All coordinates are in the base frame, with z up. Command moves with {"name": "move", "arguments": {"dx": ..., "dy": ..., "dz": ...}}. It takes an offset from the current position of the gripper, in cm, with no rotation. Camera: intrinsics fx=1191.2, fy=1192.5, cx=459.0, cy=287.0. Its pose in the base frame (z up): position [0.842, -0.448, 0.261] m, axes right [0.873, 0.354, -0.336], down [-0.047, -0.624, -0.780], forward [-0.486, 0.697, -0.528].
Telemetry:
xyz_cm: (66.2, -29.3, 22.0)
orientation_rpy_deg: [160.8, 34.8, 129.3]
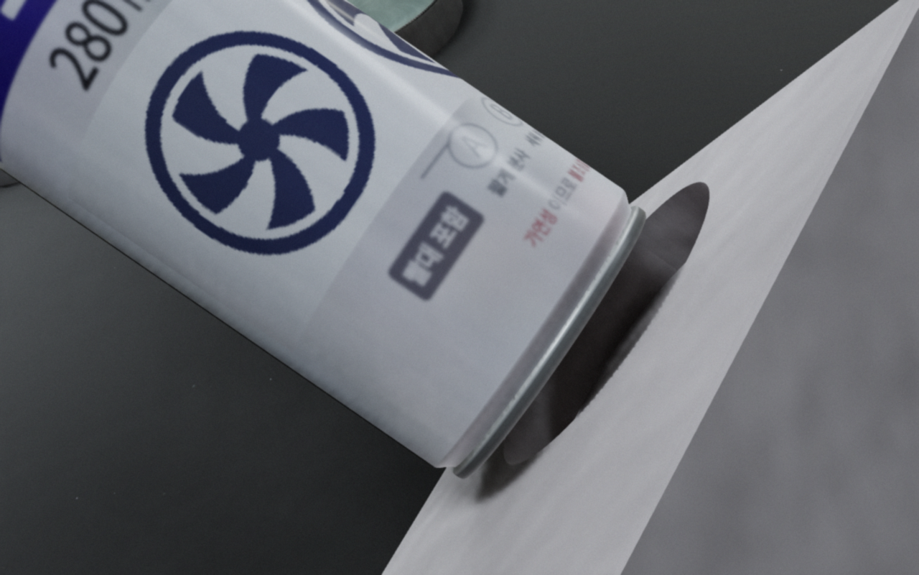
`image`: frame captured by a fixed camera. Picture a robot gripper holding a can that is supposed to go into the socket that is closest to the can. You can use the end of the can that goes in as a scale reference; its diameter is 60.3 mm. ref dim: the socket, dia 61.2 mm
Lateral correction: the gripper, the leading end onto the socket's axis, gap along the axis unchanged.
{"name": "move", "arguments": {"dx": 0.5, "dy": 0.6, "dz": 0.4}}
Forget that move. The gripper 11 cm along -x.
{"name": "move", "arguments": {"dx": -11.0, "dy": 0.0, "dz": 0.0}}
